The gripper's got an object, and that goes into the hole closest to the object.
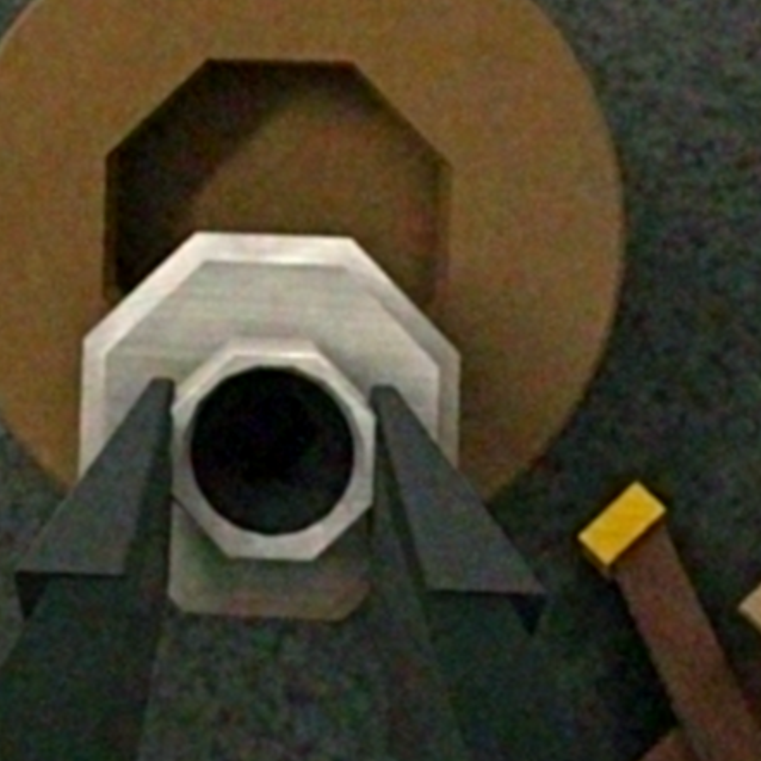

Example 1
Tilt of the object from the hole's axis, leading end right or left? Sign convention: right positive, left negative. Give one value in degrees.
-3

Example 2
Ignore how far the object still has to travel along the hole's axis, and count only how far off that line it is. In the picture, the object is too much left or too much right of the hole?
Too much left

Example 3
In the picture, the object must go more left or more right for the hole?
More right

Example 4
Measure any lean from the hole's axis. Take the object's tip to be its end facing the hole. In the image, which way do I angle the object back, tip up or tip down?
Tip up

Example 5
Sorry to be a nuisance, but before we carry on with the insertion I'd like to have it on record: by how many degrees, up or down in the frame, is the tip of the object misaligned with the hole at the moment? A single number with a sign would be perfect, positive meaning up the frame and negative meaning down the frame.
-3°

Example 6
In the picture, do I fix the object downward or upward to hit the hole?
Fix it upward in the picture.

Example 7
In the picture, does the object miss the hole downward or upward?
It misses downward in the picture.
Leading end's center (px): (266, 415)
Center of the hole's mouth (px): (274, 232)
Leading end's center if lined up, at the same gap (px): (272, 245)
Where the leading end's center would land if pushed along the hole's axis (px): (268, 380)
